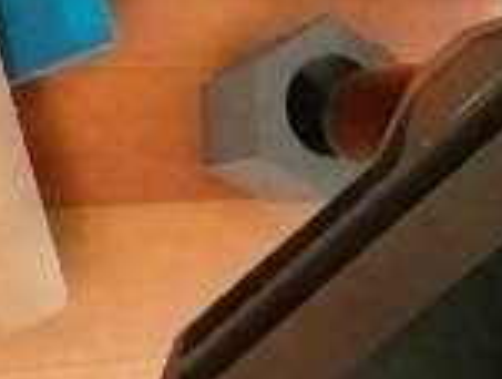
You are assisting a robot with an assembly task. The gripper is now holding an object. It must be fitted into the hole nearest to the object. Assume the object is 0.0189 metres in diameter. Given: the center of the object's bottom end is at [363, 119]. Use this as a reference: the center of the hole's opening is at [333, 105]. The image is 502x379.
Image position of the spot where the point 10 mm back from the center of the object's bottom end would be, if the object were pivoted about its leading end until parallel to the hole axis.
[383, 115]
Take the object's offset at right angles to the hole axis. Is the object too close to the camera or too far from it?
Too far
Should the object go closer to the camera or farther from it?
Closer
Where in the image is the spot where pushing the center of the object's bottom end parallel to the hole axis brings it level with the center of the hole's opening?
[357, 121]
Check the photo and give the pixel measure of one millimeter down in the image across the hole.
5.3
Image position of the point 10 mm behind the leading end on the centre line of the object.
[381, 117]
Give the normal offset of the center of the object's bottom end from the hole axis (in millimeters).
6 mm
